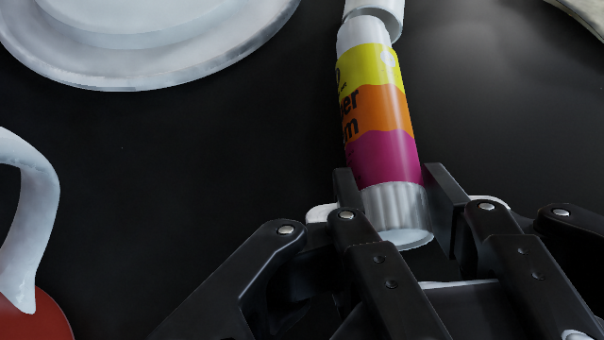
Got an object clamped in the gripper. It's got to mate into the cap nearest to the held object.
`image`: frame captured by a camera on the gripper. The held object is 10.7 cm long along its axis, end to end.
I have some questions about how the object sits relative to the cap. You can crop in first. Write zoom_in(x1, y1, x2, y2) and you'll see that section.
zoom_in(240, 0, 500, 260)
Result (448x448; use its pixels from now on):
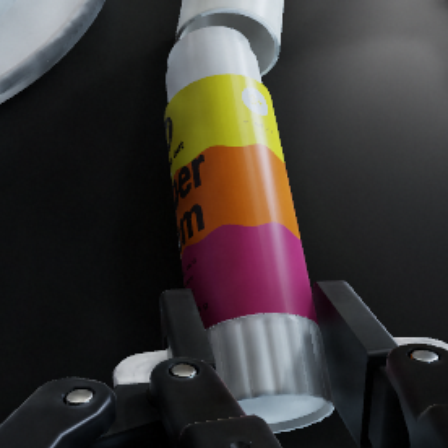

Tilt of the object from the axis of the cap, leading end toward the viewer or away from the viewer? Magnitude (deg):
Away, 2.1°

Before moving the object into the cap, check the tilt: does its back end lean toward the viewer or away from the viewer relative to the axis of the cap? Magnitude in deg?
Toward, 2.1°

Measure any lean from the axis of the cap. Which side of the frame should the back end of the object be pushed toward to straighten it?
Left

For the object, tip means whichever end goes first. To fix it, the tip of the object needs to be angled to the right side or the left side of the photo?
It needs to be angled to the right side.
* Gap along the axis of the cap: 4 mm
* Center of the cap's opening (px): [226, 49]
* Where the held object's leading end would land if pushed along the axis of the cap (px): [210, 46]
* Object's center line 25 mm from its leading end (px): [219, 125]
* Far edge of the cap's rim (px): [220, 83]
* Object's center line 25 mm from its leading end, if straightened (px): [198, 127]
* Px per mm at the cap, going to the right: 3.5
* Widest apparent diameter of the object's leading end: 84 px
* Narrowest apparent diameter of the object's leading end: 60 px

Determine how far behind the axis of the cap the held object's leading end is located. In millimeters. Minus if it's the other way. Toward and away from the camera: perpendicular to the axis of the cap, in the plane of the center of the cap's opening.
-1
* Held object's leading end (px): [208, 57]
